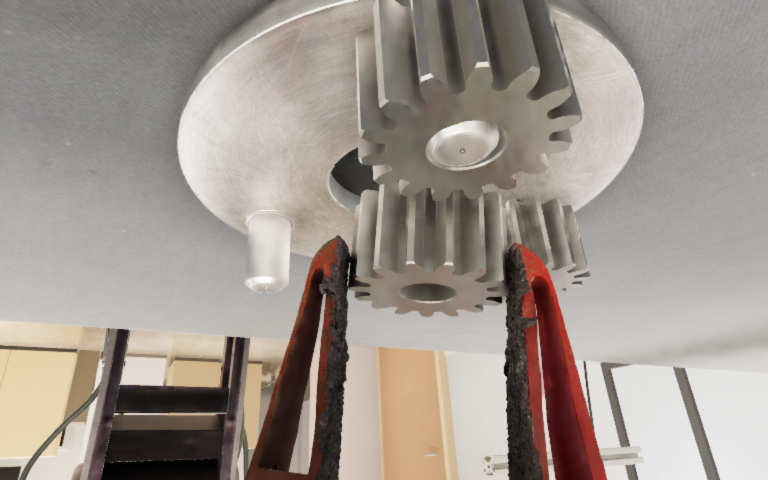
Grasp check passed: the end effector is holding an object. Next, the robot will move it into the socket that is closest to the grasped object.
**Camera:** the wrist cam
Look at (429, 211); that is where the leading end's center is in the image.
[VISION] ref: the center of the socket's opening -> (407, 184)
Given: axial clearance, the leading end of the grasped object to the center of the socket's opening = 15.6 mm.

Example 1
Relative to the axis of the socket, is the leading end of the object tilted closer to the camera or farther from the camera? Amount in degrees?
2 degrees farther
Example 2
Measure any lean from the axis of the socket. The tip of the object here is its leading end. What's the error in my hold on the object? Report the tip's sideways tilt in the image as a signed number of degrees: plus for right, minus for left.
6°
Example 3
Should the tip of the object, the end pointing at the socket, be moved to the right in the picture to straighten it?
No
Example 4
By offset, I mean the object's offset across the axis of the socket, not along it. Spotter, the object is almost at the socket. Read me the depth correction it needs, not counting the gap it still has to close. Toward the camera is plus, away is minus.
-9 mm
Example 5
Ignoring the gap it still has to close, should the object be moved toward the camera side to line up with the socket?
No
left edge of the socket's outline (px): (330, 192)
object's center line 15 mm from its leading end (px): (428, 258)
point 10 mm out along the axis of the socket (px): (410, 211)
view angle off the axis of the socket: 58 degrees
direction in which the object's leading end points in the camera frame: [0.06, -0.90, 0.43]
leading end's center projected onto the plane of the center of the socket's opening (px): (424, 166)
